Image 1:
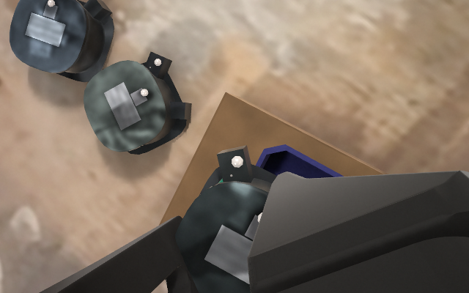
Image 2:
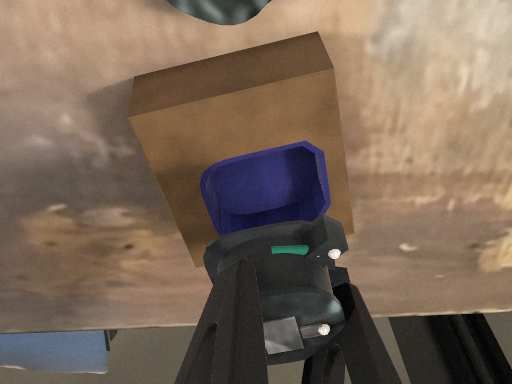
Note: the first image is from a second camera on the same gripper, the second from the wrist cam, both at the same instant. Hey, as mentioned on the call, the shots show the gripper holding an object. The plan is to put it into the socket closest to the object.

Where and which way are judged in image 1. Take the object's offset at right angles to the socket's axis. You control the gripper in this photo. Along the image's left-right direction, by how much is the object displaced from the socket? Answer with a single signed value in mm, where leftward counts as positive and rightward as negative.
+7 mm
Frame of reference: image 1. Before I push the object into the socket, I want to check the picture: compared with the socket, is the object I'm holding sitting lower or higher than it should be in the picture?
higher
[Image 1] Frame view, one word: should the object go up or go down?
down
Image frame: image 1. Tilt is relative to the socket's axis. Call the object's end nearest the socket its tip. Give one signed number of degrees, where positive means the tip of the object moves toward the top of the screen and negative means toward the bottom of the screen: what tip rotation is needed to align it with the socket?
-4
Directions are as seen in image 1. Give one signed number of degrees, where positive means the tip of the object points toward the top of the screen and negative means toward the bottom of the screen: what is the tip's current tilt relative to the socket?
4
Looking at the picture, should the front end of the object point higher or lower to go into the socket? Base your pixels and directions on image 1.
lower
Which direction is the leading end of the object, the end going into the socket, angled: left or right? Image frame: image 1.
left
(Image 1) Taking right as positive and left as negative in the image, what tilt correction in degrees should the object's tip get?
4°
